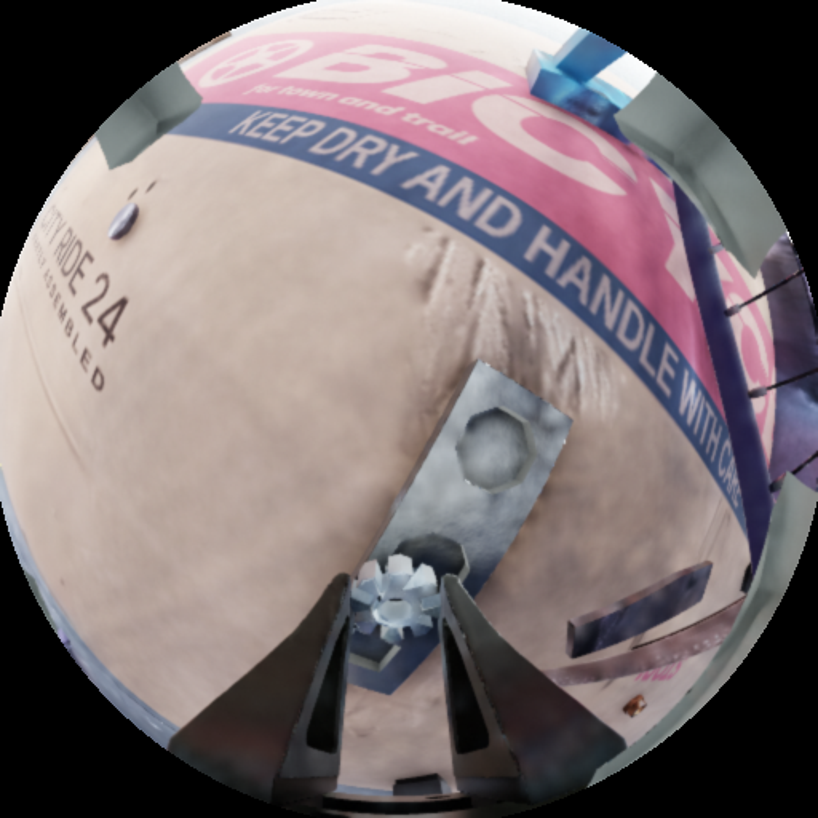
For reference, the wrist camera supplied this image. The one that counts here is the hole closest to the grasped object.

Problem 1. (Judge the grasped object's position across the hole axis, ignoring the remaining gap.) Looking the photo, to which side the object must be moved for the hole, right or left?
Right
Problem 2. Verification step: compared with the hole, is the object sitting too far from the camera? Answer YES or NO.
YES
